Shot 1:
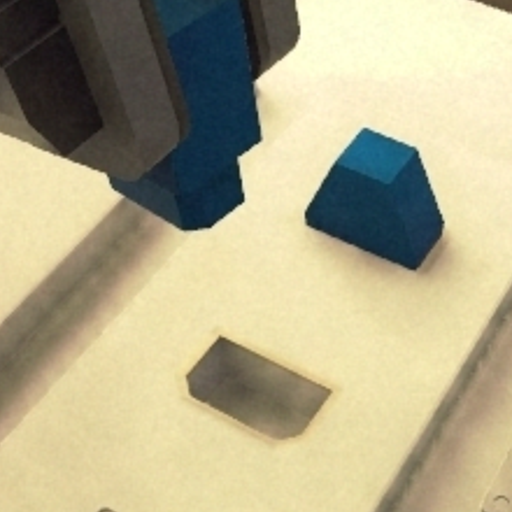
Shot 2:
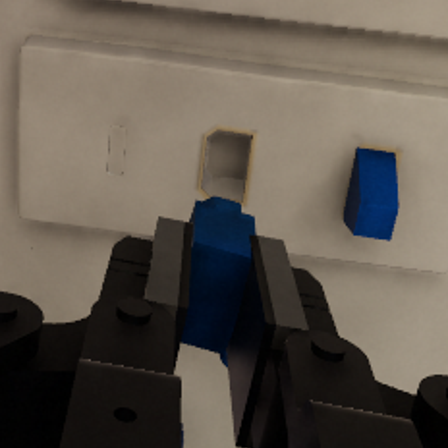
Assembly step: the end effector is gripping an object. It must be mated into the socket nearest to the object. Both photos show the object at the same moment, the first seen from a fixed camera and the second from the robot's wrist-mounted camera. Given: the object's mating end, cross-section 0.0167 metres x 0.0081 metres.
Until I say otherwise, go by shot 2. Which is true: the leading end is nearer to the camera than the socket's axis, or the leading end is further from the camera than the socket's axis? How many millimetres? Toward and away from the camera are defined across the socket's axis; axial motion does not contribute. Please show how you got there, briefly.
Shot 2: leading end at (210, 232), socket at (225, 166)
Shot 1: leading end at (171, 191), socket at (254, 389)
Let g be the gap along the axis, d the offset away from shot 2's camera, and s the offset to the right in shot 2
s ≈ -2.0 mm
In shot 2 it looks 13.9 mm out along the axis: 0.5 g + 0.87 d + 0.01 s = 13.9
In shot 1 it looks 23.8 mm out along the axis: 0.54 g - 0.5 d + 0.68 s = 23.8
Solving: g = 40.1 mm, d = -7.0 mm
=> nearer, 7.0 mm
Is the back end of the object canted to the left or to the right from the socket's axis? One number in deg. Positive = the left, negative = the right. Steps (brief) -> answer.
Leading end at (210, 232)
20 mm back along its center line: (210, 282)
If it were straight, that would be at (205, 292)
The difference has a component of 4.3 px to the right
At about 5.33 px/mm, that's 4.3 / 5.33 = 0.8 mm
Its back end leans asin(0.8 / 20) = 2° that way, so its leading end points to the left
=> -2
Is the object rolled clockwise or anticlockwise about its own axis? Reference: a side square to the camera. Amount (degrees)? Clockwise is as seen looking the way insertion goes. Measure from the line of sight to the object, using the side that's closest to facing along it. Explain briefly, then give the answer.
Across its leading end, its midline runs from (192, 227) to (229, 237)
Square to the camera, that would run from (192, 232) to (229, 232)
So it's rolled about 16° clockwise
=> clockwise, 16°
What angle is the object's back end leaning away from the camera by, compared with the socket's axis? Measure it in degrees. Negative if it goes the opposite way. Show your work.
Leading end at (210, 232)
20 mm back along its center line: (210, 282)
If it were straight, that would be at (205, 292)
The difference has a component of 9.8 px nearer to the camera
At about 4.29 px/mm, that's 9.8 / 4.29 = 2.3 mm
Its back end leans asin(2.3 / 20) = 7° that way, so its leading end points further from the camera
=> -7
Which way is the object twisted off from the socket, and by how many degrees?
Clockwise, 11°
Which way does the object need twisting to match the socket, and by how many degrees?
Counterclockwise, 11°
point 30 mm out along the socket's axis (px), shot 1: (239, 258)
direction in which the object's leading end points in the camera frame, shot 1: [0.10, 0.67, 0.73]
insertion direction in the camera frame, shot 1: [0.02, 0.61, 0.79]
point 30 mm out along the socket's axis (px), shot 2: (220, 233)
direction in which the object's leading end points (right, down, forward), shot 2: [0.05, -0.34, 0.94]
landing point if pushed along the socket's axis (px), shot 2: (219, 142)
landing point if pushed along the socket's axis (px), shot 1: (206, 380)
